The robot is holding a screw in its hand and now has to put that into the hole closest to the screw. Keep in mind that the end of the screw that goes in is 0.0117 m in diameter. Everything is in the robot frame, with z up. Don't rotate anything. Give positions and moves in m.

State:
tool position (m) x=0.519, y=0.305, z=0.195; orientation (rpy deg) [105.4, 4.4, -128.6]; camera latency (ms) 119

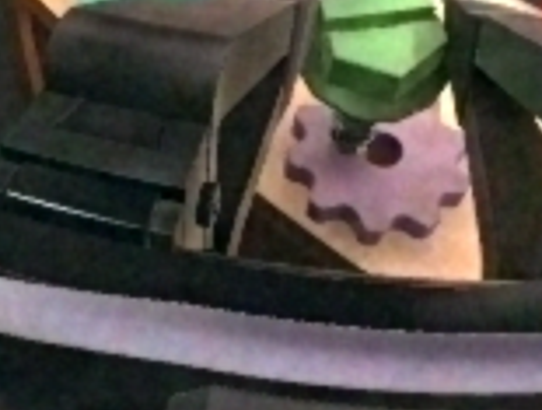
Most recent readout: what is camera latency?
119 ms
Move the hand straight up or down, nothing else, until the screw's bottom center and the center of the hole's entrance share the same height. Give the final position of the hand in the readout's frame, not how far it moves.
x=0.519, y=0.305, z=0.191
